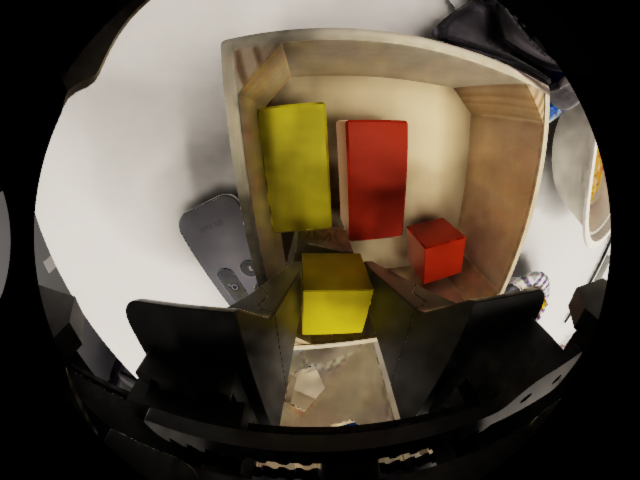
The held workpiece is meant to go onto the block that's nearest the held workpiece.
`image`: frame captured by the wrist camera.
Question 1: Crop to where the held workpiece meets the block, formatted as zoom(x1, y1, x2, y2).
zoom(270, 200, 420, 350)
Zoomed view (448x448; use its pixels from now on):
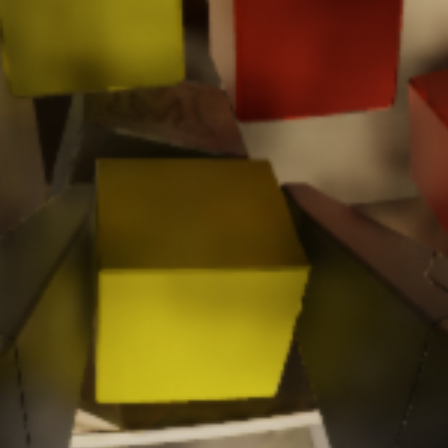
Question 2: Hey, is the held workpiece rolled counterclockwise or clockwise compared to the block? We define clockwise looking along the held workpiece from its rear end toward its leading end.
Counterclockwise
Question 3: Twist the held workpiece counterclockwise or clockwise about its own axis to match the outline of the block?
Clockwise
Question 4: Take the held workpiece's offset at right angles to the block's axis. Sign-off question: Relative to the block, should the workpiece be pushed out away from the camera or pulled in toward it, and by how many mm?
In toward the camera, 3 mm
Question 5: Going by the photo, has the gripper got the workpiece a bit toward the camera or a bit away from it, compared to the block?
A bit away from the camera, 3 mm.
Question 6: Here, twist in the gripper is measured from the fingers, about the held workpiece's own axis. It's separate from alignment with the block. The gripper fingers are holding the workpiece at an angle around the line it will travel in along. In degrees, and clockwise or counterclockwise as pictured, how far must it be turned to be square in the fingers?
3.1 degrees, counterclockwise
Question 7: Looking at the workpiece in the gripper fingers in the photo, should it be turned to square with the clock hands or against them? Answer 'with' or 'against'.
against
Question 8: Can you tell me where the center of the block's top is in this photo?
[145, 211]
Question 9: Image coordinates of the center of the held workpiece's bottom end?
[177, 226]
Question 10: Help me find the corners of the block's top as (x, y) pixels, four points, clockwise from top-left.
[81, 121], [254, 158], [199, 285], [44, 258]
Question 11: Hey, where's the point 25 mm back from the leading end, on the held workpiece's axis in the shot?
[195, 332]
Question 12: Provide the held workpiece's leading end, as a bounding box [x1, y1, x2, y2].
[92, 156, 270, 286]
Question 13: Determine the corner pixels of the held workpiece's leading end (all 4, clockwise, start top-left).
[95, 156], [270, 158], [245, 284], [92, 286]
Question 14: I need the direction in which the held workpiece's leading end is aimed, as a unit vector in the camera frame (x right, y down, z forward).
[-0.08, -0.50, 0.86]
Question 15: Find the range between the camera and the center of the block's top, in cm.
12.2 cm
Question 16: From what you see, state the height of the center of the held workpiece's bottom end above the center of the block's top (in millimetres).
1 mm
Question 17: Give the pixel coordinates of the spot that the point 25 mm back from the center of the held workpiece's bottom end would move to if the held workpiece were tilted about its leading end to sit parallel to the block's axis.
[194, 329]
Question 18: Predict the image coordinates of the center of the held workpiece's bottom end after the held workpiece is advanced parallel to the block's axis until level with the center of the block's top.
[176, 222]
